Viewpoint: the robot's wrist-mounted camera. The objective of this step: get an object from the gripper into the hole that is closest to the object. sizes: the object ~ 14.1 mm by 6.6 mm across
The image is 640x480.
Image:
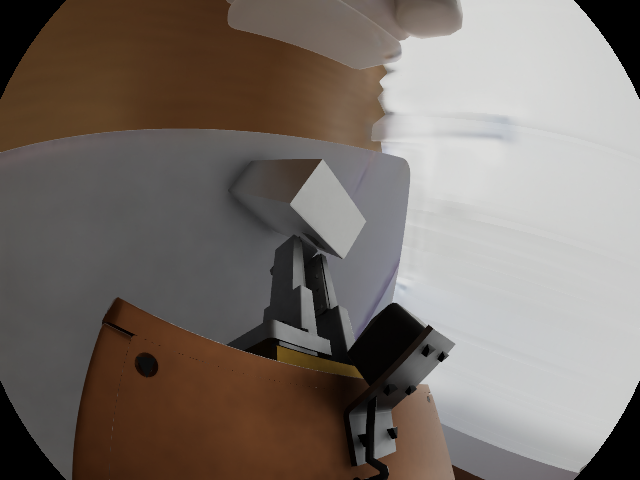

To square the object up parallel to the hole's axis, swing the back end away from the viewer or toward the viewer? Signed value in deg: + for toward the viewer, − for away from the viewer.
21
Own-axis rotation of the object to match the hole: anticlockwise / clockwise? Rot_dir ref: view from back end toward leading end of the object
Clockwise
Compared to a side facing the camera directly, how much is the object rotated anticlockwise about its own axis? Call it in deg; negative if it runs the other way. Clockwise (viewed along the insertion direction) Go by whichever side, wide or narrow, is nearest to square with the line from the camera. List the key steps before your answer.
Across its leading end, its midline runs from (300,238) to (317,249)
Square to the camera, that would run from (300,236) to (318,252)
So it's rolled about 35° clockwise
So: -35
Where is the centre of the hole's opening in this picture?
(314,241)
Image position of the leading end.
(309,244)
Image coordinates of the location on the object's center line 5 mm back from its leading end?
(303,250)
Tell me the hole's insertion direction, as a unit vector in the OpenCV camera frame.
[0.52, -0.82, 0.22]
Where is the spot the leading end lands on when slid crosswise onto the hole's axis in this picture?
(311,246)
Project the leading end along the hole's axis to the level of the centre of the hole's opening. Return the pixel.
(312,239)
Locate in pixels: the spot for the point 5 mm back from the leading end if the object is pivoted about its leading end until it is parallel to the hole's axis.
(304,251)
